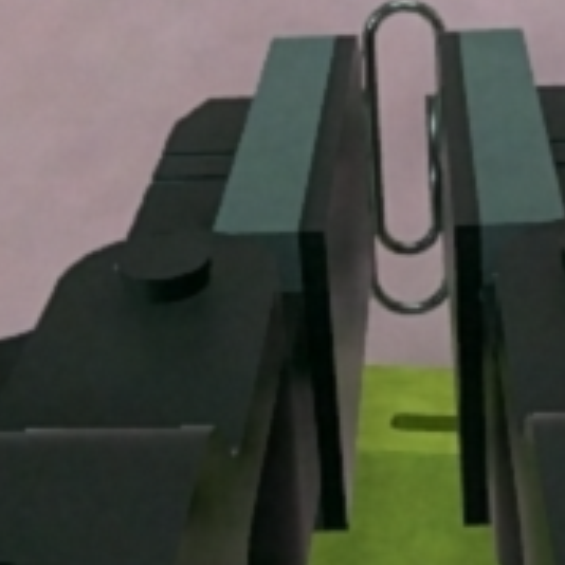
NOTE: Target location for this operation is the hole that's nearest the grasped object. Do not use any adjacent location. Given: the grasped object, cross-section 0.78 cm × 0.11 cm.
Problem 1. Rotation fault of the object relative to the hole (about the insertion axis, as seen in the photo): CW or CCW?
CCW
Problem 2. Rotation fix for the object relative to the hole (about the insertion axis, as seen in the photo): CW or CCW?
CW
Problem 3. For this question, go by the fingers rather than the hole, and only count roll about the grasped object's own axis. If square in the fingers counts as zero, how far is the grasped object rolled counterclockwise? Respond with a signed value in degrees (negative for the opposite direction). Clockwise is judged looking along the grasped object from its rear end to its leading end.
+1.2
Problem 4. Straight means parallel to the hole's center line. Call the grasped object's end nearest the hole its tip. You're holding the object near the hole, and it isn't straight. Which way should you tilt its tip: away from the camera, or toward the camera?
away
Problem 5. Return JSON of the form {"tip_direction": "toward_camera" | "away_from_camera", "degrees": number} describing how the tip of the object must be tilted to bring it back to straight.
{"tip_direction": "away_from_camera", "degrees": 2.8}
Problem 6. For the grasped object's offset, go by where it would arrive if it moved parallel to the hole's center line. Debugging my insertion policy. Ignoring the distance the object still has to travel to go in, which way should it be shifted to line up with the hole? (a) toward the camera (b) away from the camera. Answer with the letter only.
b
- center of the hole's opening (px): (439, 423)
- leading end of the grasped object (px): (412, 314)
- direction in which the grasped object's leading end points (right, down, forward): [0.03, 0.92, 0.39]
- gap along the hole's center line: 16.0 mm
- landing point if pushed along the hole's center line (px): (419, 465)
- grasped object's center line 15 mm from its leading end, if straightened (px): (405, 158)
